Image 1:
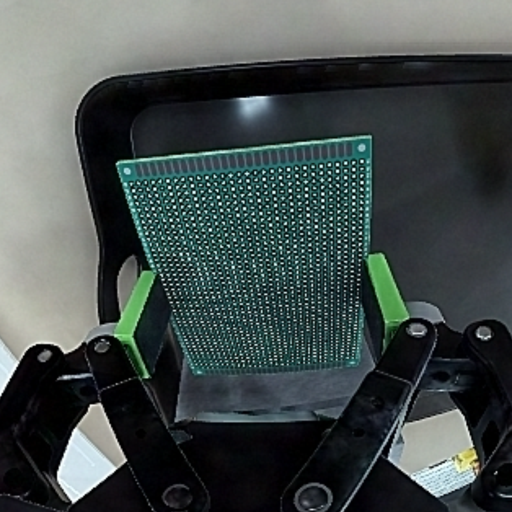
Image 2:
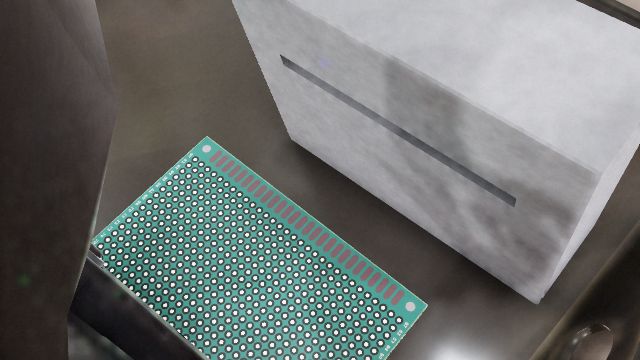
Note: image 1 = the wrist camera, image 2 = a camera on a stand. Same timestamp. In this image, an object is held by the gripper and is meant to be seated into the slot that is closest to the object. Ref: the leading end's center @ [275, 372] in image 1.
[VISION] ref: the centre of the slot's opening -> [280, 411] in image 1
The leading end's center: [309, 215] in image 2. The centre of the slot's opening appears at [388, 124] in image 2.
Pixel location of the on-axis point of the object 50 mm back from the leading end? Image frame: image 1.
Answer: [264, 307]
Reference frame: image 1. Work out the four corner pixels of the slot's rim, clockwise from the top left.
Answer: [203, 413], [356, 394], [359, 402], [203, 421]
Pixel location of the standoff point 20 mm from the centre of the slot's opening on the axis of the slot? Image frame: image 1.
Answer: [277, 390]
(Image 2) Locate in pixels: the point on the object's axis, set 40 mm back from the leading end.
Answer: [206, 323]
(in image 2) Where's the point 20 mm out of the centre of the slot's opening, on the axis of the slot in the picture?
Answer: [344, 175]
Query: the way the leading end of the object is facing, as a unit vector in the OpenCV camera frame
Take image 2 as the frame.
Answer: [0.65, -0.67, 0.36]
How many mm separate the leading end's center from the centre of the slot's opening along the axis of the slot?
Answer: 35.3 mm
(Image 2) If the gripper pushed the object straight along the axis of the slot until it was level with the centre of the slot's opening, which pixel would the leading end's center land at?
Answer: [387, 124]
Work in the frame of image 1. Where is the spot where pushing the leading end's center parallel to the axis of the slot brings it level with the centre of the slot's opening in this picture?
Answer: [281, 411]
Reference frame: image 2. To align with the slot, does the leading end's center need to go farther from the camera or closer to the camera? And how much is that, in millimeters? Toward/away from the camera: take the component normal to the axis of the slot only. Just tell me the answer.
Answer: Farther, 0.2 mm
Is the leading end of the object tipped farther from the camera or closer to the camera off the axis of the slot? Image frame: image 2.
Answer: Farther
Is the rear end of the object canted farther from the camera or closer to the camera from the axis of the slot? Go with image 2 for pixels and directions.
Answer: Closer
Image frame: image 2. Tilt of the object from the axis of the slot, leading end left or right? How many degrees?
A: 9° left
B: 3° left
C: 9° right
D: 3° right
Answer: D
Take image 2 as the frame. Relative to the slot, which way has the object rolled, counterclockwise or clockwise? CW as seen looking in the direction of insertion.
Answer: Clockwise
